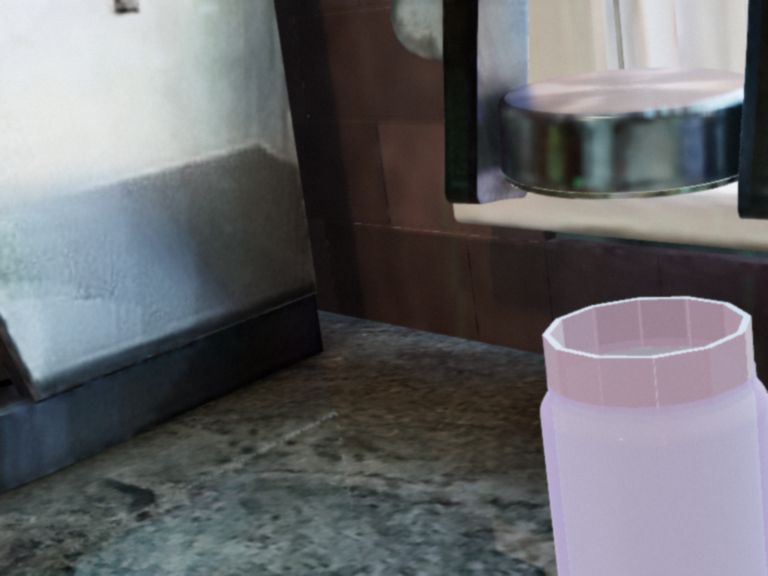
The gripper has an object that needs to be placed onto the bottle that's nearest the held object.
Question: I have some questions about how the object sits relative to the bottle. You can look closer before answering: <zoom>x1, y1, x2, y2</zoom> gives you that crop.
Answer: <zoom>338, 10, 768, 440</zoom>
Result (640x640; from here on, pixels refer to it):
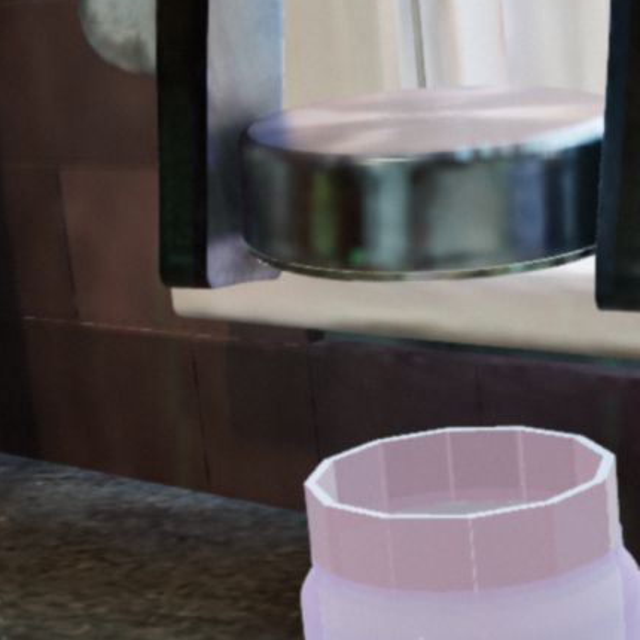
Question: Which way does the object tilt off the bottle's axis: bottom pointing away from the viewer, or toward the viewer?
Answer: away
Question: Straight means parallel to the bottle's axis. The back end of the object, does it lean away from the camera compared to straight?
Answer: No
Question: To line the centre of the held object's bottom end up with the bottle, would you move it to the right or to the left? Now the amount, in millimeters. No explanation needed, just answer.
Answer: 0.3 mm right
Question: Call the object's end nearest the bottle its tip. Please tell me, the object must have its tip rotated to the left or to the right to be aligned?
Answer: To the right.
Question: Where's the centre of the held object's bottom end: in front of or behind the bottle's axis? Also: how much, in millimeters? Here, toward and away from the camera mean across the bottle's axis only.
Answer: 9.6 mm in front
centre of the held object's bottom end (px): (434, 234)
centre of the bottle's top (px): (457, 469)
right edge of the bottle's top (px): (614, 457)
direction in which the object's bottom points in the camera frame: [0.10, 0.94, 0.32]
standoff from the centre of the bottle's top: 32.1 mm
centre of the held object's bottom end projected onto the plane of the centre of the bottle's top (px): (456, 492)
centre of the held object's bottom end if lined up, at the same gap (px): (435, 220)
